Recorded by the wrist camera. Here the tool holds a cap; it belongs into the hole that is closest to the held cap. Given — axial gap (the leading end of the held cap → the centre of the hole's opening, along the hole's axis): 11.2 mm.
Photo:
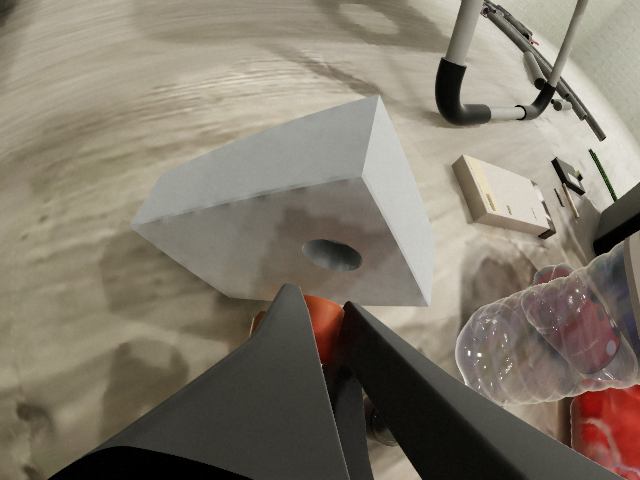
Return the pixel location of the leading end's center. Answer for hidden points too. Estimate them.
(319, 302)
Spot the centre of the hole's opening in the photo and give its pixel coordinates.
(332, 256)
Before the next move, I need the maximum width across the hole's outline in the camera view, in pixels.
62 px
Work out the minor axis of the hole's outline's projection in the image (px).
29 px
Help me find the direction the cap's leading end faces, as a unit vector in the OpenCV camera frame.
[0.25, -0.87, 0.42]
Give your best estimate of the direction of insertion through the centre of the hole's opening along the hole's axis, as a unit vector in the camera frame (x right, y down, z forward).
[0.24, -0.83, 0.50]
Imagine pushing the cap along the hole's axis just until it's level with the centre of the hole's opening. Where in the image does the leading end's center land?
(330, 260)
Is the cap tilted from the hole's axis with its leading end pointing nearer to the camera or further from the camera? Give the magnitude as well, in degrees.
nearer, 5 deg
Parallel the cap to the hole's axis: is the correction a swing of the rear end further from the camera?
no
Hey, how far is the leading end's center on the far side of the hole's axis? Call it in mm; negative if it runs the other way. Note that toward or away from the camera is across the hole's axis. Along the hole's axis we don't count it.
3
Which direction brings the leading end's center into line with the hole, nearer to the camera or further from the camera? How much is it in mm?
nearer, 3 mm
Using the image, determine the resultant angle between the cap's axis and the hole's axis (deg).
5 deg
